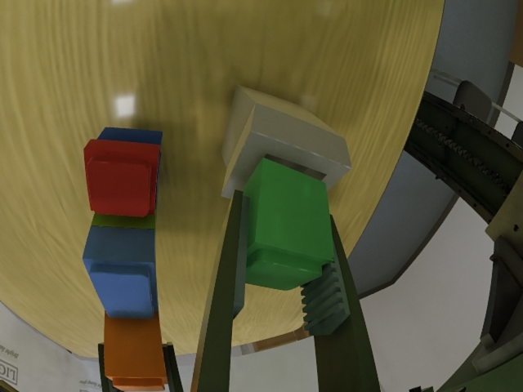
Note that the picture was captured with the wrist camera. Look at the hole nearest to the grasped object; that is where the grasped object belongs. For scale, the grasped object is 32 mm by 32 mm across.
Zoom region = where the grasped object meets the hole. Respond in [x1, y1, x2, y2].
[150, 80, 430, 360]
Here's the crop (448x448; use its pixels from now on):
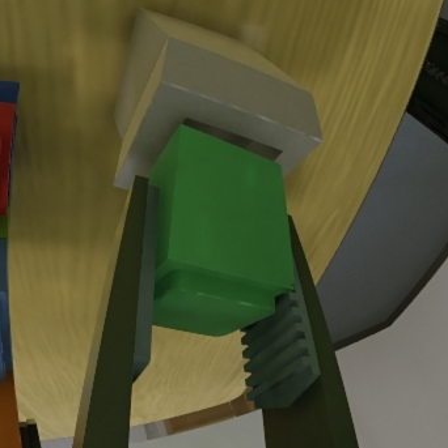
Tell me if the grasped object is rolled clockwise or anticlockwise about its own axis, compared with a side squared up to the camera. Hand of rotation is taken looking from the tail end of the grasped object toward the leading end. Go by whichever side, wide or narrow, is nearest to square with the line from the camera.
Clockwise
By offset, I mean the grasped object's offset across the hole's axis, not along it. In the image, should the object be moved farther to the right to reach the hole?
Yes
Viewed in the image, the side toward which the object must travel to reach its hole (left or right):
Right
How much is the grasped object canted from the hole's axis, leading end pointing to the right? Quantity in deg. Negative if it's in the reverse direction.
-0.7
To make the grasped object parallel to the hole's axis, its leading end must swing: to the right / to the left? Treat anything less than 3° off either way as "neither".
neither
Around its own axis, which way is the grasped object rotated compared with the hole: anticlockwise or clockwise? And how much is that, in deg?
3.5° clockwise
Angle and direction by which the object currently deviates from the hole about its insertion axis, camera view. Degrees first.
3.5° clockwise
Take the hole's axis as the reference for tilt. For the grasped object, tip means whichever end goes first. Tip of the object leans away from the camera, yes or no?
Yes
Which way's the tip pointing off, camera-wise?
Away from the camera.
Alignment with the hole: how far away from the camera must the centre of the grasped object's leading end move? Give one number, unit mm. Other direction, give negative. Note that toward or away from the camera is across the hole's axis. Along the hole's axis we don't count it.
9.5
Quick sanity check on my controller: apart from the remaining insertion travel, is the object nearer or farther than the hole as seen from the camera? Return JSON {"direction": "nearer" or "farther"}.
{"direction": "nearer"}
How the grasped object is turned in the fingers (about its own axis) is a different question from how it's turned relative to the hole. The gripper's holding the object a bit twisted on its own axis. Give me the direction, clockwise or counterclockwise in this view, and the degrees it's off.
Clockwise, 6.2°
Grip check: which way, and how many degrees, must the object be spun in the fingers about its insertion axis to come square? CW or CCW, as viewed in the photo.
CCW 6.2°
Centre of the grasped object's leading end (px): [206, 177]
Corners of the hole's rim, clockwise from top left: [185, 117], [283, 151], [234, 200], [150, 177]
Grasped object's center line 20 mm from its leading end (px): [204, 234]
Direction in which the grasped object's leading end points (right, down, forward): [0.07, -0.78, 0.62]
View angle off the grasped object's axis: 50.0°
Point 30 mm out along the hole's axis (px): [210, 245]
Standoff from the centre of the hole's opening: 12.2 mm
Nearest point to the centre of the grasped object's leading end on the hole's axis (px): [212, 194]
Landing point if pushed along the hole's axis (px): [207, 146]
